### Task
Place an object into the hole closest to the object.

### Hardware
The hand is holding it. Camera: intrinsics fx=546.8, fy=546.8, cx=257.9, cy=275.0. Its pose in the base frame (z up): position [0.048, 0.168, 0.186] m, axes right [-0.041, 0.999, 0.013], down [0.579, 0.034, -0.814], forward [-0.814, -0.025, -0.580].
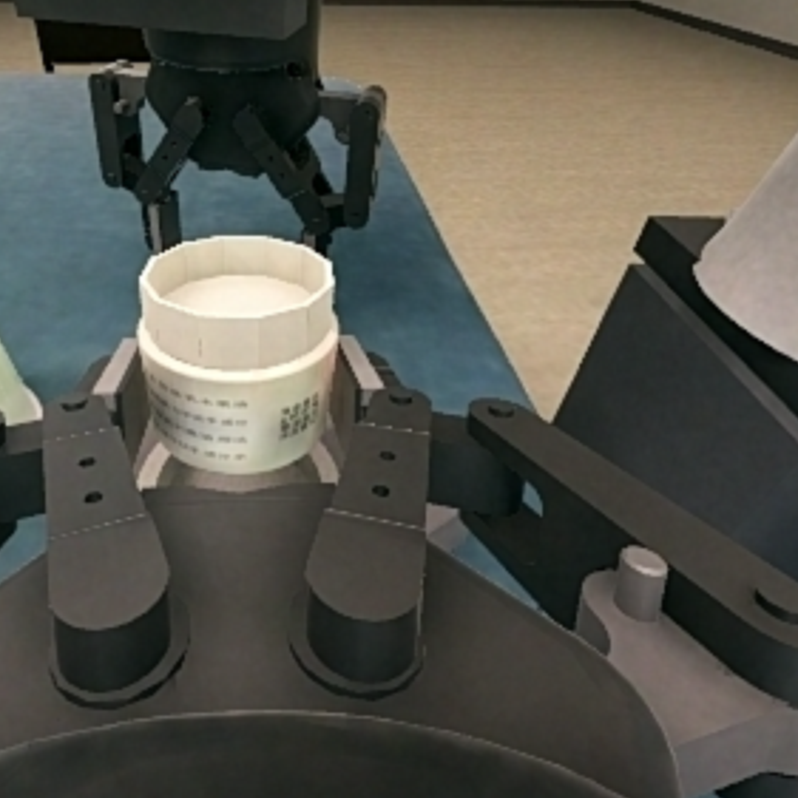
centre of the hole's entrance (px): (239, 487)
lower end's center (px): (240, 412)
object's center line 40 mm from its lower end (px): (238, 285)
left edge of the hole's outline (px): (154, 489)
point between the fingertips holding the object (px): (239, 374)
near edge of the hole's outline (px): (239, 573)
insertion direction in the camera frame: [-0.01, 0.81, 0.58]
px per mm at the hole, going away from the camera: 2.8
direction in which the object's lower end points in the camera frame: [0.00, 0.90, 0.43]
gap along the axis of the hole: 36.2 mm
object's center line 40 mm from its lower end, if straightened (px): (239, 300)
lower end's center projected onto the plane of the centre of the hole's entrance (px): (240, 488)

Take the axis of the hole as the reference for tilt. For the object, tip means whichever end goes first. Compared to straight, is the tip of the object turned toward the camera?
Yes

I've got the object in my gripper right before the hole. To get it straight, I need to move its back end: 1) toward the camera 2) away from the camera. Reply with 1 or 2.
1

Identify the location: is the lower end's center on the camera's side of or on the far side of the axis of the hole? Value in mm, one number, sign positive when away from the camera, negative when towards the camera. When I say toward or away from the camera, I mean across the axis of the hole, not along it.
-0.1

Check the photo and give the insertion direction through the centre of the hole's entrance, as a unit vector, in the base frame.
[0.00, 0.00, -1.00]

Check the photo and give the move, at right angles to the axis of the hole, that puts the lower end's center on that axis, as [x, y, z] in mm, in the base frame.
[0.0, -0.6, 0.0]

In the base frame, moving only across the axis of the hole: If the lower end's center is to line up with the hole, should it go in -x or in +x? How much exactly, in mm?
0.0 mm
